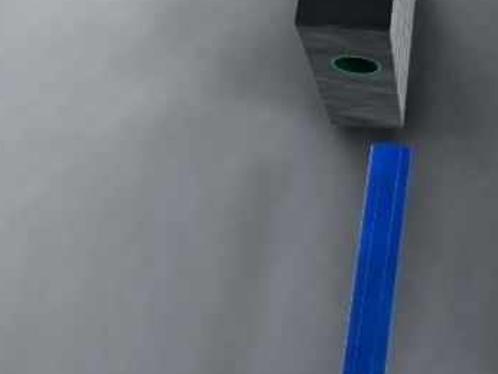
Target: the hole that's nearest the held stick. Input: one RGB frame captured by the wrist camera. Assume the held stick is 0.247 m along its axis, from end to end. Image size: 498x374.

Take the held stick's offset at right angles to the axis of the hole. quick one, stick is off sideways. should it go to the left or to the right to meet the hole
to the left
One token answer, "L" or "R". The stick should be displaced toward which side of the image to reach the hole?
L
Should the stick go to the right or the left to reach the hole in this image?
The left
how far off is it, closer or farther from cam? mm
farther, 3.9 mm
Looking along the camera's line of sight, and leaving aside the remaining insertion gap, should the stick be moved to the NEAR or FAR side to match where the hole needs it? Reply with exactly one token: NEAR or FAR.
NEAR
